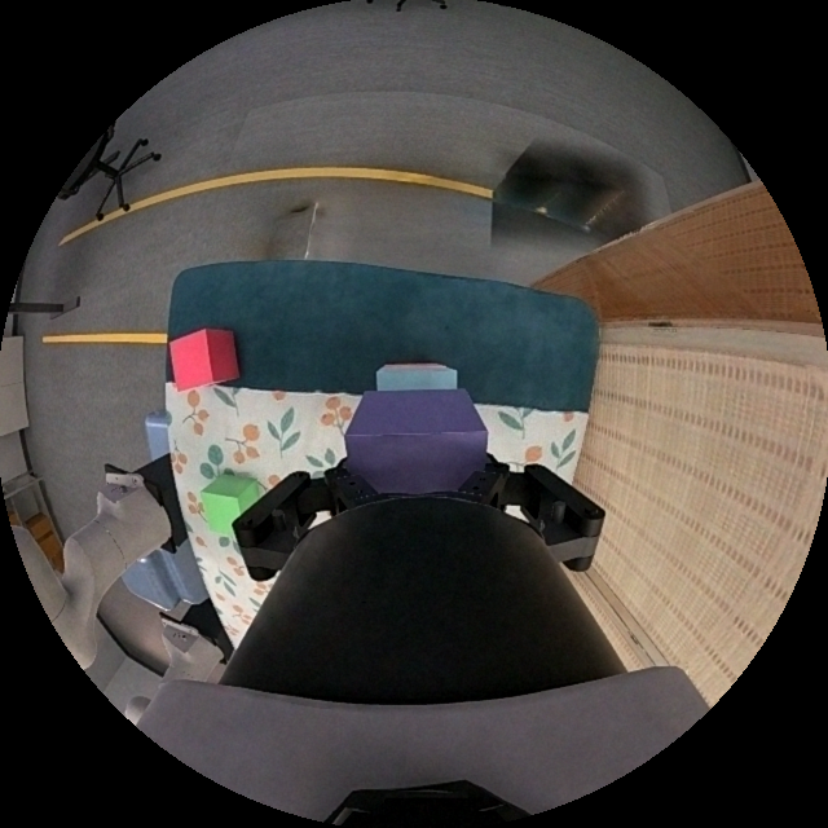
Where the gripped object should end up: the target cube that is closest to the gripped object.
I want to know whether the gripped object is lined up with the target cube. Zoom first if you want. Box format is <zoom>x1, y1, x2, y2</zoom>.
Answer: <zoom>340, 320, 550, 530</zoom>
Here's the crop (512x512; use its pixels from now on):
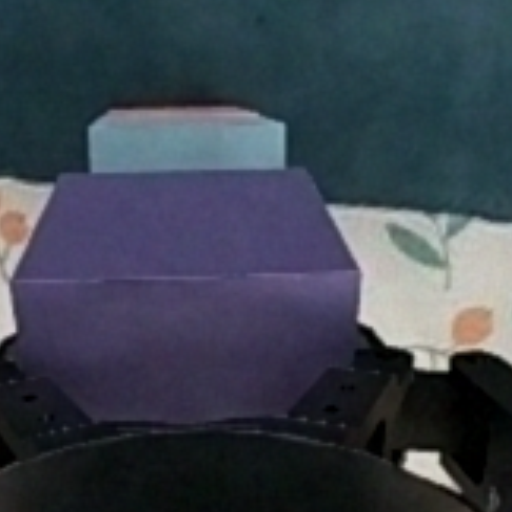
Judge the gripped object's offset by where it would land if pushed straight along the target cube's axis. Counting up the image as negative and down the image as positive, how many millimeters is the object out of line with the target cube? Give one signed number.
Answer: +10.0 mm
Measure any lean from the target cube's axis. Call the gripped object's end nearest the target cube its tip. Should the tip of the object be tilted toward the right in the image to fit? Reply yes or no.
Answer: no
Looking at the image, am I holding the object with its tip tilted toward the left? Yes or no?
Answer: No
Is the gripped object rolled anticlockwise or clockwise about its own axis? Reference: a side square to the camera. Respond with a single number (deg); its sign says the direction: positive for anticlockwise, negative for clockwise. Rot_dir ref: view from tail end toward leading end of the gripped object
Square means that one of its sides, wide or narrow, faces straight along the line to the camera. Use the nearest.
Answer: 0.9
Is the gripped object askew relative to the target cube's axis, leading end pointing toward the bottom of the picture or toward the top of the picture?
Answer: up
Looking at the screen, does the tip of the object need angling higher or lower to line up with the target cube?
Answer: Lower
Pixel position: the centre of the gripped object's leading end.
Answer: [186, 280]
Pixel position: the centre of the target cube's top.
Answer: [189, 222]
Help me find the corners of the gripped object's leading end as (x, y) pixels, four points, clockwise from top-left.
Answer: [59, 173], [305, 165], [296, 371], [81, 378]
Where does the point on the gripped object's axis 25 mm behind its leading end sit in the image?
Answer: [186, 320]
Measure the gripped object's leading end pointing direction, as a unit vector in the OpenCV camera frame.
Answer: [0.00, -0.38, 0.92]
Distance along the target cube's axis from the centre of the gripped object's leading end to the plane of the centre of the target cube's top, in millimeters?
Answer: Hard to tell when looking along the axis: roughly 30 to 56 mm. A look from the side would settle it.
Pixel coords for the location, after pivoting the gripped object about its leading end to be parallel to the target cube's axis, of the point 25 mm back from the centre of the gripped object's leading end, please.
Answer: [192, 305]
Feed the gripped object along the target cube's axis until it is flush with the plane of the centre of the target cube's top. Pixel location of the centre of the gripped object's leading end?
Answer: [178, 249]
